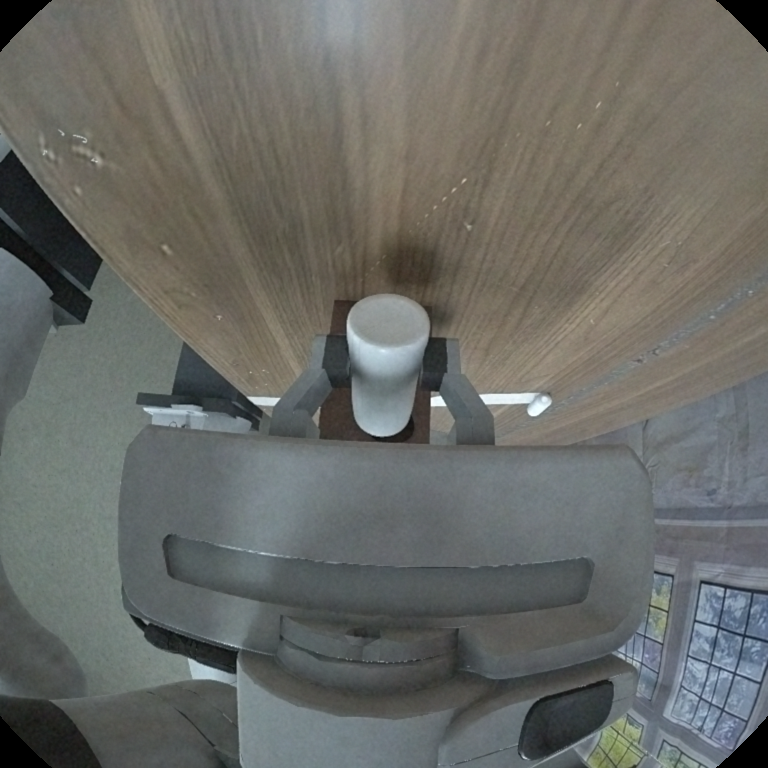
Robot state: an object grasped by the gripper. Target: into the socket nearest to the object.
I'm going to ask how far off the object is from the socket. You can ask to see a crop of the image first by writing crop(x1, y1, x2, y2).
crop(280, 260, 490, 470)
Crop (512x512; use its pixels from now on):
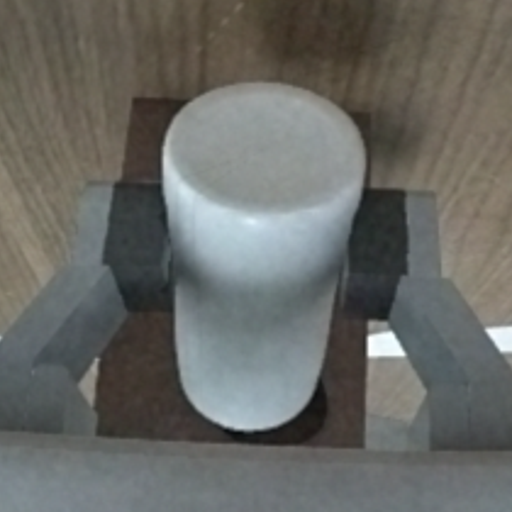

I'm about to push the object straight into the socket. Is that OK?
No. Swing the object's back end 13° down in the image, pivoting on its leading end. Shift the object 5.9 mm right and 0.5 mm down in the image. Then guide it straight in.

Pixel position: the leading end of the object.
(248, 374)

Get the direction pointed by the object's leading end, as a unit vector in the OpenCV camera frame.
[-0.04, 0.52, 0.86]

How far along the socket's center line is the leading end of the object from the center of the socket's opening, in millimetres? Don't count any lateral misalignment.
Hard to tell when looking along the axis: probably 0 to 20 mm. A side view would help.

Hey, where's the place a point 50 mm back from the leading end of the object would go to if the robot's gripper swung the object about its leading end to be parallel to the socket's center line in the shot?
(255, 310)

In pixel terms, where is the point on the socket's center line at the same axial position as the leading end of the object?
(274, 376)

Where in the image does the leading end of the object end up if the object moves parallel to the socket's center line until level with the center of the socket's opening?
(246, 388)
